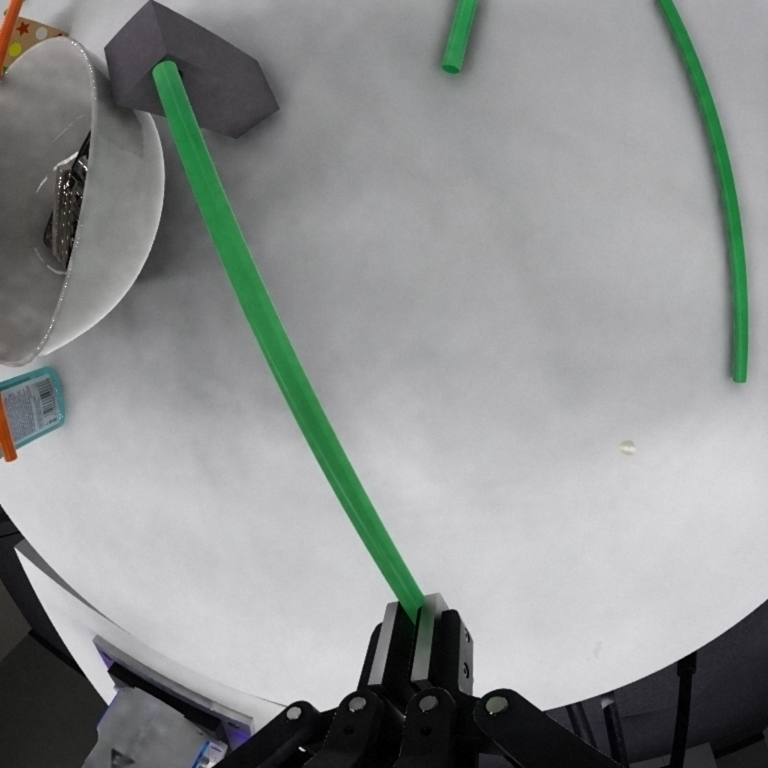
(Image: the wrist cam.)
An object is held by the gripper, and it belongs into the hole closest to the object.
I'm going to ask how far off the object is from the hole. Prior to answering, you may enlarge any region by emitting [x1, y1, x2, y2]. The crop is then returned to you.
[90, 30, 220, 160]
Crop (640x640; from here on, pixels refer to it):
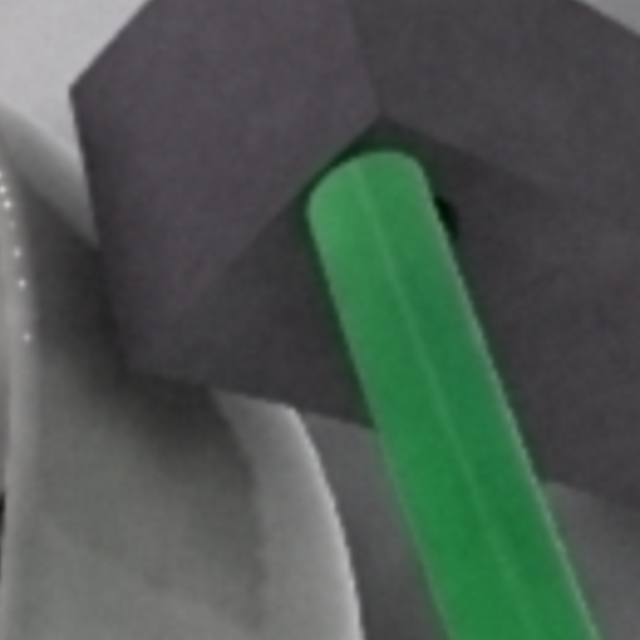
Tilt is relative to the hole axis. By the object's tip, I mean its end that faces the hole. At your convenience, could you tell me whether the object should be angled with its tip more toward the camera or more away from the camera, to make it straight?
Toward
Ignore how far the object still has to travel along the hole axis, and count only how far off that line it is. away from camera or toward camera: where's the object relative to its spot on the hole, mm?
toward camera, 9 mm
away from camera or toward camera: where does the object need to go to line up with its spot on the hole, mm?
away from camera, 9 mm
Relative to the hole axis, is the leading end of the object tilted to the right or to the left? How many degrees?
Left, 1°
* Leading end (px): [365, 194]
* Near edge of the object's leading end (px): [353, 158]
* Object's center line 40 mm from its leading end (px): [517, 617]
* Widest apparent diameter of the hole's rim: 145 px
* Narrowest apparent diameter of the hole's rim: 84 px
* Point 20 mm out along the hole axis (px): [456, 435]
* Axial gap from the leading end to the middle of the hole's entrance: 2 mm
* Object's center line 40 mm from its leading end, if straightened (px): [513, 628]
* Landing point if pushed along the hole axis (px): [359, 176]
